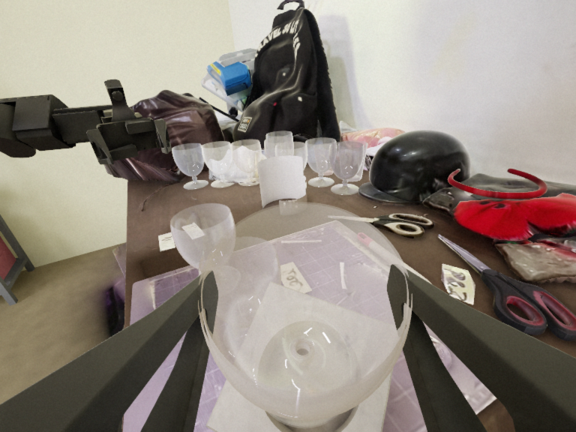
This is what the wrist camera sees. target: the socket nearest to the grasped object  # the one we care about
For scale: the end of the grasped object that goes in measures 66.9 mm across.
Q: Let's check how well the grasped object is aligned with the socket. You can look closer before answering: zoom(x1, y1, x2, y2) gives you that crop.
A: zoom(180, 162, 450, 432)
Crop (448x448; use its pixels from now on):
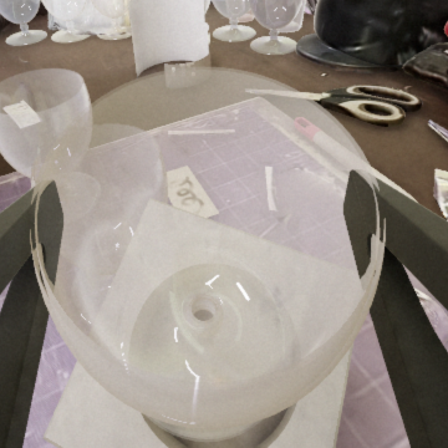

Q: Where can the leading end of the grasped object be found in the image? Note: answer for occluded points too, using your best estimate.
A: [203, 331]

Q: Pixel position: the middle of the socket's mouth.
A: [213, 353]

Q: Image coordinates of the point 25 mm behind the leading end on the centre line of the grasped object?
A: [203, 310]

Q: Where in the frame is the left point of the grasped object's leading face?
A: [116, 330]

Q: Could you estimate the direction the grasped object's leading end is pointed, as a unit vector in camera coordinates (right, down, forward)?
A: [0.04, 0.68, 0.73]

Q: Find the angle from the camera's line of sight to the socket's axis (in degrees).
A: 4.6

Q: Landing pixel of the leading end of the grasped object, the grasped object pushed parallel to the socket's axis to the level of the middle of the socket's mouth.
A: [205, 334]

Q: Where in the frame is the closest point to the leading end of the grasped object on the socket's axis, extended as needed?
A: [211, 351]

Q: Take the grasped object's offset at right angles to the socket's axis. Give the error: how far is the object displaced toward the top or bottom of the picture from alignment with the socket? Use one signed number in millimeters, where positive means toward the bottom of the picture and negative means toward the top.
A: -7 mm

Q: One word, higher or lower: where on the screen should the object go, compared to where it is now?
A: lower

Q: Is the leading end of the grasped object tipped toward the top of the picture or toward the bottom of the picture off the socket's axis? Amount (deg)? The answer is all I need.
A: 8.9° down

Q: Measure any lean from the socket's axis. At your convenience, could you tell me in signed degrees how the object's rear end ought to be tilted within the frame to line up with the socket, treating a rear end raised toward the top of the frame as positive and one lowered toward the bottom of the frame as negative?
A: -8.9°

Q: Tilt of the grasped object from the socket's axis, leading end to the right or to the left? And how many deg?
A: 4.7° left

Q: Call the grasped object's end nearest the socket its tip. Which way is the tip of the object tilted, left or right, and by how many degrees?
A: Left, 4.7 degrees
